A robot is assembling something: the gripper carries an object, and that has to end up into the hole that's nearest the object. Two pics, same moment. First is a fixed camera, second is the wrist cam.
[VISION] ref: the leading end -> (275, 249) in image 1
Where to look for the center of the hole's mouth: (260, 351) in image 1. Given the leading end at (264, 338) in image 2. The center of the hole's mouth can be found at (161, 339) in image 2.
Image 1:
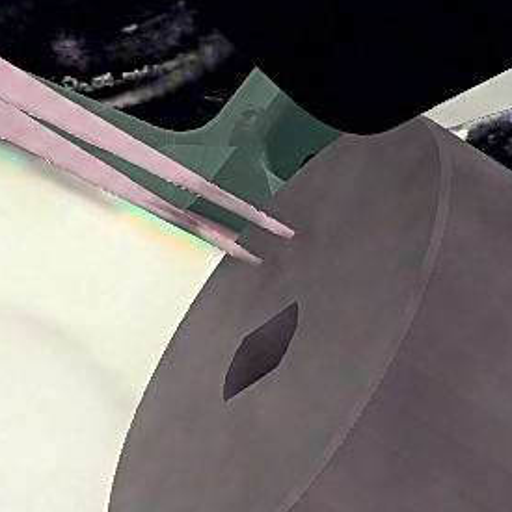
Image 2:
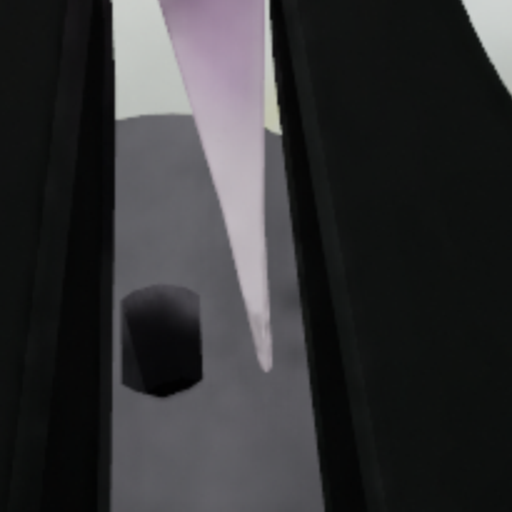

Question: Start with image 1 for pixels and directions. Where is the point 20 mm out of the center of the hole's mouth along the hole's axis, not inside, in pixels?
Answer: (52, 228)
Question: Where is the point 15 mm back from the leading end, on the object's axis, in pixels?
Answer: (117, 162)
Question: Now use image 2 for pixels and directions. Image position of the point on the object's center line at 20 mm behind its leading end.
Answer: (243, 201)
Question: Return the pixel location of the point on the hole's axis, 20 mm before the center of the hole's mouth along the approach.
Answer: (131, 220)
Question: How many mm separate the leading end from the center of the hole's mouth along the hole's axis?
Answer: 2.0 mm
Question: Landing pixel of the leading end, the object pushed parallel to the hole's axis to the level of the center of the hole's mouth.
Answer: (266, 349)
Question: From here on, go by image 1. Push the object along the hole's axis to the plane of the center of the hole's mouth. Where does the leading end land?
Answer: (294, 261)
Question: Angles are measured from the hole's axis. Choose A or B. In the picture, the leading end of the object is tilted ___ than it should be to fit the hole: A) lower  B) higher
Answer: B
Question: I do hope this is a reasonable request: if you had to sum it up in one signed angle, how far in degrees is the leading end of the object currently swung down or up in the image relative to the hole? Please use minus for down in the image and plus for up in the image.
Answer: +2°
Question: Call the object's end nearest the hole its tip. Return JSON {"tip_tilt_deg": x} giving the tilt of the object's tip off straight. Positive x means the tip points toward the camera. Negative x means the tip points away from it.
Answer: {"tip_tilt_deg": 3}
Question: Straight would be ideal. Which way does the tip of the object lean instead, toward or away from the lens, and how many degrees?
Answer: Toward the lens, 3°
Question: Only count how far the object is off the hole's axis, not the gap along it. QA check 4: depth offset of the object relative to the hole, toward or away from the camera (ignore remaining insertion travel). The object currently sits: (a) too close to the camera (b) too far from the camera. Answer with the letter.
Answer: b
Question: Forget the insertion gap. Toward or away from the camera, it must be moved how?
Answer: Toward the camera
